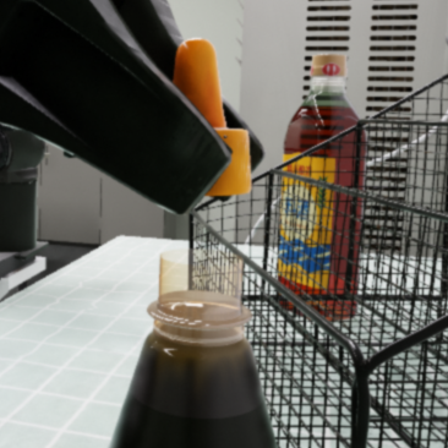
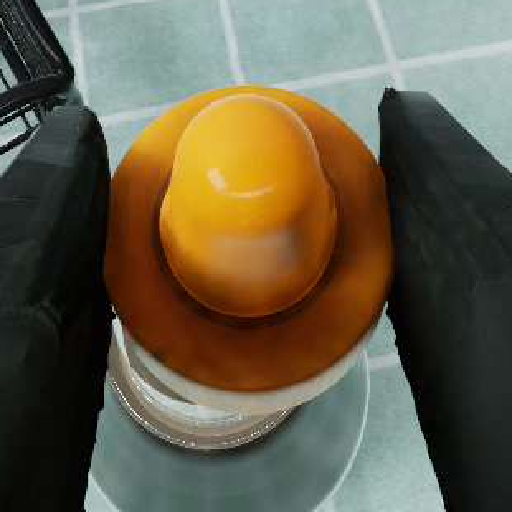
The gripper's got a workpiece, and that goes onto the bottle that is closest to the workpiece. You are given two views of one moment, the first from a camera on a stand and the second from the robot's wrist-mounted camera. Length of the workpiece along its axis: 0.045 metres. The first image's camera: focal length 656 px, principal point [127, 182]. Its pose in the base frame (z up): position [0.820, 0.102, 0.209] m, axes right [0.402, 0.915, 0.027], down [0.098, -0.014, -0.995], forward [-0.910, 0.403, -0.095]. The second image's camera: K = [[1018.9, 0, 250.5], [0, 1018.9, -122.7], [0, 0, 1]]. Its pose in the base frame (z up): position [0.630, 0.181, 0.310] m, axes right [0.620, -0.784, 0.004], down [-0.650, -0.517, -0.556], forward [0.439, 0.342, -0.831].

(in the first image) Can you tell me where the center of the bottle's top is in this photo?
[199, 301]
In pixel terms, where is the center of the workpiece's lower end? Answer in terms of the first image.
[197, 191]
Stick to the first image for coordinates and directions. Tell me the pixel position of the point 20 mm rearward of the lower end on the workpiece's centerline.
[196, 123]
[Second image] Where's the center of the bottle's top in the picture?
[210, 318]
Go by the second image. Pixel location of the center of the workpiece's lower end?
[249, 260]
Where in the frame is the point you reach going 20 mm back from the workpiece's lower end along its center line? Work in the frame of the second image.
[248, 220]
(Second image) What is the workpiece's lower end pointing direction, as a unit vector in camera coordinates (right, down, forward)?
[0.00, 0.51, 0.86]
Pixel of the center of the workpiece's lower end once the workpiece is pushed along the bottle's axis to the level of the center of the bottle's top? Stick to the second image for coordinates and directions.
[248, 318]
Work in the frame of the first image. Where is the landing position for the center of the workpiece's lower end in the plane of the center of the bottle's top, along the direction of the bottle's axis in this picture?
[192, 305]
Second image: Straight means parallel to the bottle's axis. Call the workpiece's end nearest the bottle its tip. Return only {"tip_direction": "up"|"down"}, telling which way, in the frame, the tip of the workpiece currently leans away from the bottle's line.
{"tip_direction": "up"}
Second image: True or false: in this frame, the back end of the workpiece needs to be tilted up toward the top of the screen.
True
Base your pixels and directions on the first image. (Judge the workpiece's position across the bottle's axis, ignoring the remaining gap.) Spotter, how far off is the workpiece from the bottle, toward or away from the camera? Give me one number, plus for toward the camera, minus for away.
+5 mm
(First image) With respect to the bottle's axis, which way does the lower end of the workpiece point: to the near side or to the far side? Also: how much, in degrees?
1° to the near side
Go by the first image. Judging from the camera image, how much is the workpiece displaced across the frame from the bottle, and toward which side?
2 mm toward the left
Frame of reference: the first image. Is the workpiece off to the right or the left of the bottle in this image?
The left
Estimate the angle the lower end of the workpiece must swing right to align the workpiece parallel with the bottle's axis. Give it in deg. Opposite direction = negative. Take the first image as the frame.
-2
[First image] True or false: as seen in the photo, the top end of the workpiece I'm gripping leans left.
True
